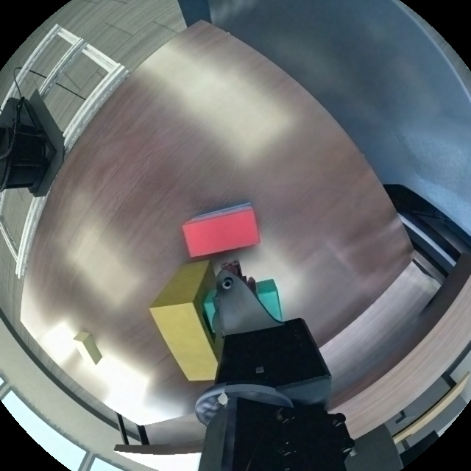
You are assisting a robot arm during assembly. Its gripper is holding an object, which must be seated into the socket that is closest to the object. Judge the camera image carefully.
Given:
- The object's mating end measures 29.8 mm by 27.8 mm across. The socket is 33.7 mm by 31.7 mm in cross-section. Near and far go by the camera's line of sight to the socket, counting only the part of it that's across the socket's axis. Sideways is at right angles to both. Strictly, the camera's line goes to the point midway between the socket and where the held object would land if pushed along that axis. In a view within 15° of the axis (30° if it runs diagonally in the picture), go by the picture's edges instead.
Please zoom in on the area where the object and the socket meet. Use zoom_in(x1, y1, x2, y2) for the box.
zoom_in(140, 220, 280, 360)
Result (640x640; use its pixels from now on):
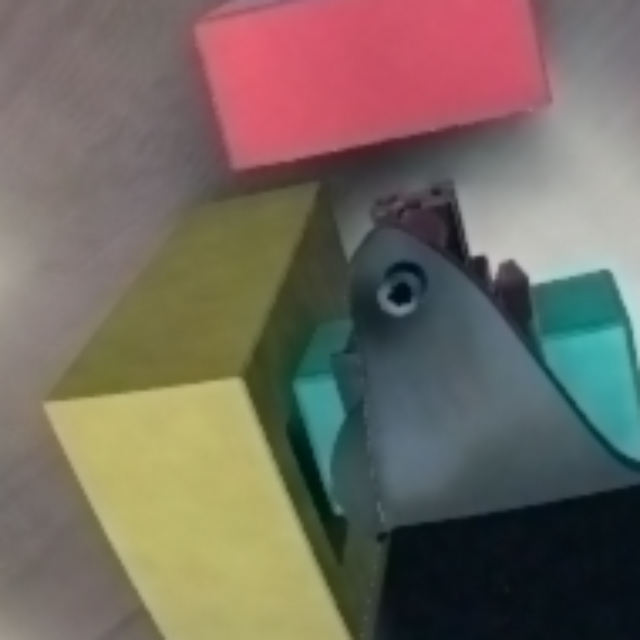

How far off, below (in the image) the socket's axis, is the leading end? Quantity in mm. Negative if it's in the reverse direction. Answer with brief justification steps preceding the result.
Leading end at (323, 416), socket at (325, 454)
Gap along the axis ≈ 1.0 mm
Pushed straight in, it lands at (318, 417)
Its miss has a component of 37.2 px up in the image
Scale that way ≈ 5.08 px/mm
Offset = 37.2 / 5.08 = 7.3 mm
So: -7.3

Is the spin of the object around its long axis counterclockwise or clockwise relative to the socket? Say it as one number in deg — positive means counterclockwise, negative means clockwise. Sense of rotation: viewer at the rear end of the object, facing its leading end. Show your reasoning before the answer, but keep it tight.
Across its leading end, its midline runs from (303, 348) to (343, 480)
Matched to the socket, that would run from (302, 352) to (344, 475)
So it's rolled about 6° clockwise
So: -6

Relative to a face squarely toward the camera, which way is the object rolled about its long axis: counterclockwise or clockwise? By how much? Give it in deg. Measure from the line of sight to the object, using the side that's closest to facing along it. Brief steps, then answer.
Across its leading end, its midline runs from (303, 348) to (343, 480)
Square to the camera, that would run from (312, 342) to (336, 490)
So it's rolled about 26° counterclockwise
So: Counterclockwise, 26°
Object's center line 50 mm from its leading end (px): (581, 371)
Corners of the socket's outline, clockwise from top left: (311, 341), (357, 472), (341, 570), (284, 430)
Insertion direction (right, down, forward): [-0.97, 0.23, 0.07]
